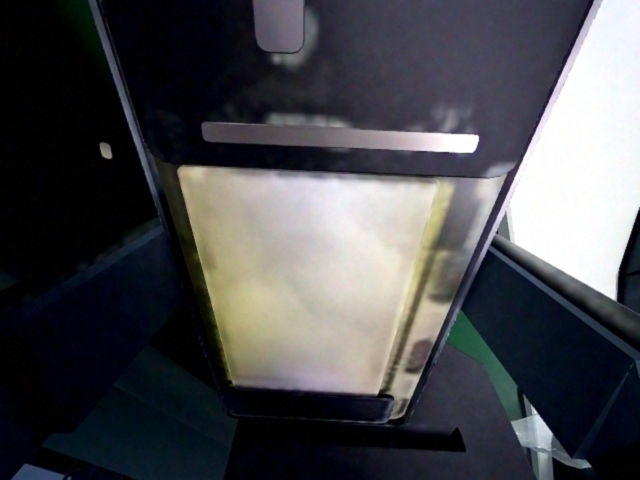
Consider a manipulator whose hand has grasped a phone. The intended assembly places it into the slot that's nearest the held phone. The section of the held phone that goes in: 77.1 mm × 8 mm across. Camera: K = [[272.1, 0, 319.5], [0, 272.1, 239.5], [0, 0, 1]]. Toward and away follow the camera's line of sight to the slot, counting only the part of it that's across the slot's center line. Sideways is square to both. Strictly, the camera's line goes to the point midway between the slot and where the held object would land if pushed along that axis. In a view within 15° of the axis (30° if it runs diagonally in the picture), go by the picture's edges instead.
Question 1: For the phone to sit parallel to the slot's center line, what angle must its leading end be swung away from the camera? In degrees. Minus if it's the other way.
3

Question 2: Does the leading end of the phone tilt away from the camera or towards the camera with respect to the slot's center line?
towards

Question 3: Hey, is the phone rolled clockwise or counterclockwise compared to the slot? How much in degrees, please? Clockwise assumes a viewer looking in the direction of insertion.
0 degrees

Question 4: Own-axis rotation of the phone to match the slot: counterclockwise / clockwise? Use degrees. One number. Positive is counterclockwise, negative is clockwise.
0

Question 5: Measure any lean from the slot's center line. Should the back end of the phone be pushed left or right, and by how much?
Right, 2°

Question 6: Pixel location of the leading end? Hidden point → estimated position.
(316, 413)

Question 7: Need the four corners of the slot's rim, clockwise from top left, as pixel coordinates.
(295, 416), (458, 426), (467, 452), (293, 441)

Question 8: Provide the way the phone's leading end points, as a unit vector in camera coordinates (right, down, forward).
[-0.04, 0.83, 0.55]

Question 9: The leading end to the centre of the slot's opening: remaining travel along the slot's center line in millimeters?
17.3 mm

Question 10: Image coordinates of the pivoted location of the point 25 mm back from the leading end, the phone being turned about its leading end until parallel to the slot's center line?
(318, 385)

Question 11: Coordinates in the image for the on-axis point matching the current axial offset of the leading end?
(385, 418)

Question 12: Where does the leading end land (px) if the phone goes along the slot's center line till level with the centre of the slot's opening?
(314, 428)
